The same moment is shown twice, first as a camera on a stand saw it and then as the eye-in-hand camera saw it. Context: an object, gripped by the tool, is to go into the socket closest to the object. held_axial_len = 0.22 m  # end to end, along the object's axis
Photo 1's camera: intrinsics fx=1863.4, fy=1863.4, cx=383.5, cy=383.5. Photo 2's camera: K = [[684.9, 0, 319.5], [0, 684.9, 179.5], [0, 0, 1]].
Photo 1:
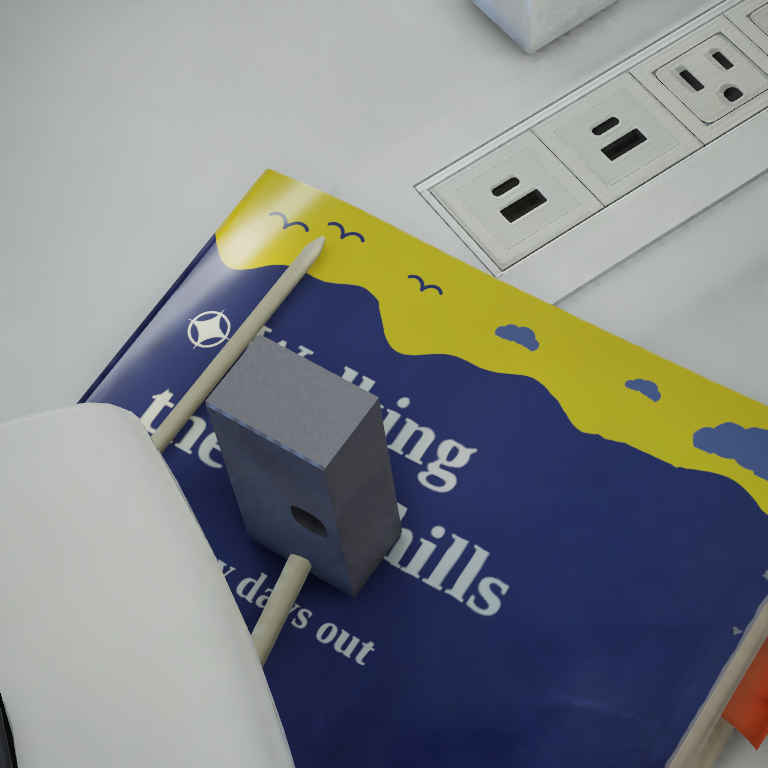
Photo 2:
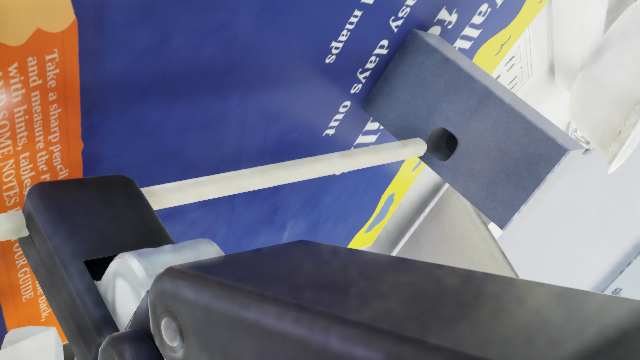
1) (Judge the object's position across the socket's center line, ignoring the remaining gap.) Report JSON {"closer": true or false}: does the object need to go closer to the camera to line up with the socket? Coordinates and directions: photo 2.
{"closer": true}

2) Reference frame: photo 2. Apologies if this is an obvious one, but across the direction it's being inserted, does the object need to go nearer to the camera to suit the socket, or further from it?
nearer

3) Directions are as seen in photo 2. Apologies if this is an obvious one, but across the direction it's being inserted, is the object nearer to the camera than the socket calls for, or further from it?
further

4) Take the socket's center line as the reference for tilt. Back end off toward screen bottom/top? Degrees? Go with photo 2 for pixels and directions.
Toward screen bottom, 3°

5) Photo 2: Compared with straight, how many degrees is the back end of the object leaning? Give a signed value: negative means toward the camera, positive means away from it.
+10°
